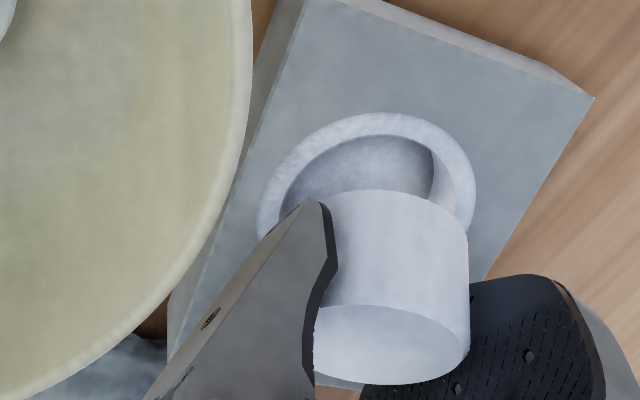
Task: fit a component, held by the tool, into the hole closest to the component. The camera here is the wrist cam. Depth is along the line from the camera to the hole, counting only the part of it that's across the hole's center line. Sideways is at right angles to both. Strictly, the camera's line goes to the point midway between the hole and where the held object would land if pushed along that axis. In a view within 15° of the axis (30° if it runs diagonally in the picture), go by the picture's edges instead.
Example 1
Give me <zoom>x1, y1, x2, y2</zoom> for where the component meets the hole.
<zoom>230, 30, 600, 400</zoom>
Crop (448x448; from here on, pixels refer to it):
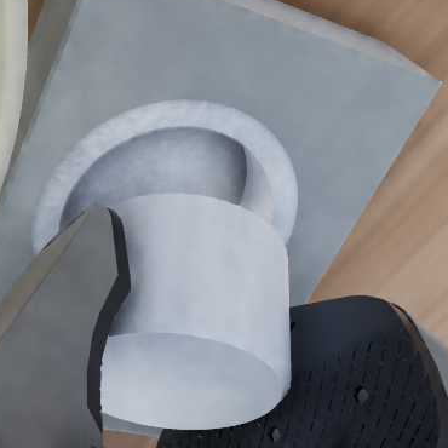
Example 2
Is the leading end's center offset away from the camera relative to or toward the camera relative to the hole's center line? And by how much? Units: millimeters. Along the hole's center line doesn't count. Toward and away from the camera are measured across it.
1 mm away
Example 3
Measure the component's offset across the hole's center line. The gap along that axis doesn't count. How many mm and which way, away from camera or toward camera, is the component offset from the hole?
1 mm away from the camera.
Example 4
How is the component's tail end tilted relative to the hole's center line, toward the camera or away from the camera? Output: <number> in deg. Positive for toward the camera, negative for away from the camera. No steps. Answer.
-13
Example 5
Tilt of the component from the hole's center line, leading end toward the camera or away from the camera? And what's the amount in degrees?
13° toward
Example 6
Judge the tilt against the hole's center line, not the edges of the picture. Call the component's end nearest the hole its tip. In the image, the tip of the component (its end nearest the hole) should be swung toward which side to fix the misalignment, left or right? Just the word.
left
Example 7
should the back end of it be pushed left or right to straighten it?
right
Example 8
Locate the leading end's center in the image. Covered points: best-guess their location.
(180, 258)
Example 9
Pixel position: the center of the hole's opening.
(168, 226)
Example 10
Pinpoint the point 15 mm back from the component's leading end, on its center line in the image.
(174, 334)
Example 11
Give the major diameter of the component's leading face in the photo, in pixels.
211
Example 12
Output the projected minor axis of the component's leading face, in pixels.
118
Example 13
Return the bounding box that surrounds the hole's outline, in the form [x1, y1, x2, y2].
[58, 125, 272, 313]
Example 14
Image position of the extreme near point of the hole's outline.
(126, 139)
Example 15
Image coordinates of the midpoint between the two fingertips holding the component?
(184, 255)
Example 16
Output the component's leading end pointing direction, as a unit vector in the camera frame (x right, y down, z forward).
[0.12, -0.79, 0.61]
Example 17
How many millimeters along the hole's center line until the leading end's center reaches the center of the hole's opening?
9 mm
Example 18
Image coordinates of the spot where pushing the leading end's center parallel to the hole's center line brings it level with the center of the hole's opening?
(166, 230)
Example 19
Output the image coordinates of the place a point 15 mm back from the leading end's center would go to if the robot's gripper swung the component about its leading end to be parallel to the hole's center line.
(206, 312)
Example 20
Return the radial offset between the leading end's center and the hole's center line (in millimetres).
1
